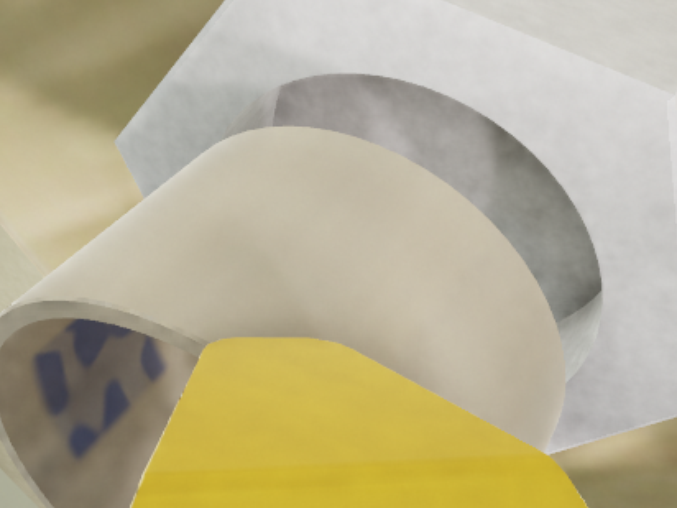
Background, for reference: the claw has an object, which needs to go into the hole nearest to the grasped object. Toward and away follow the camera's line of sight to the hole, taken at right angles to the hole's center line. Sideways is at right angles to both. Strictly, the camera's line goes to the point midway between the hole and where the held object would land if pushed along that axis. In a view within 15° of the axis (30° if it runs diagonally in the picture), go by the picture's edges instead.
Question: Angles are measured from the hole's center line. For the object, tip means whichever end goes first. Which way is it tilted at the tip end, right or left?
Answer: right
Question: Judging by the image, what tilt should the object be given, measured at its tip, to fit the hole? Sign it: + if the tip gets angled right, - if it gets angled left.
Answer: -4°
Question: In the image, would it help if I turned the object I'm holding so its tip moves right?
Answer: No
